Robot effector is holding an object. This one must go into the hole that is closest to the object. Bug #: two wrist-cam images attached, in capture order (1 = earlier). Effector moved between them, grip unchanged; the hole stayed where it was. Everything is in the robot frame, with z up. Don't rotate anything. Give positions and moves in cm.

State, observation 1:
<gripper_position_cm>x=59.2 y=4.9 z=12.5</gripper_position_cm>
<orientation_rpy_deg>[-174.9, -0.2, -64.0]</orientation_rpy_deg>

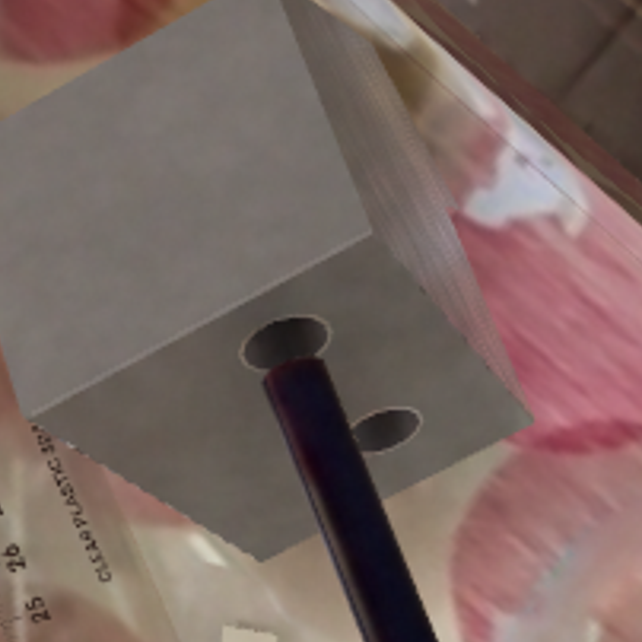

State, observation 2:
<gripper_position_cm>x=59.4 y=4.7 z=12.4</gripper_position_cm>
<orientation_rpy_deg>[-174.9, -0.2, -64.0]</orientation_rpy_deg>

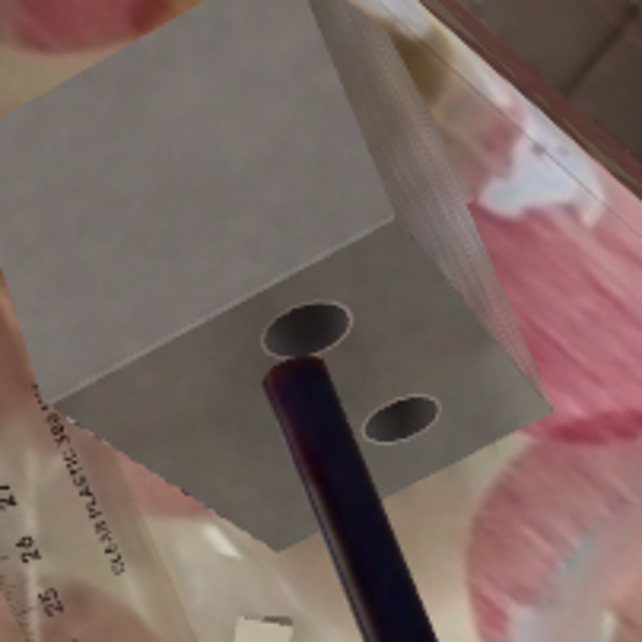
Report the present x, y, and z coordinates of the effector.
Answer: x=59.4 y=4.7 z=12.4
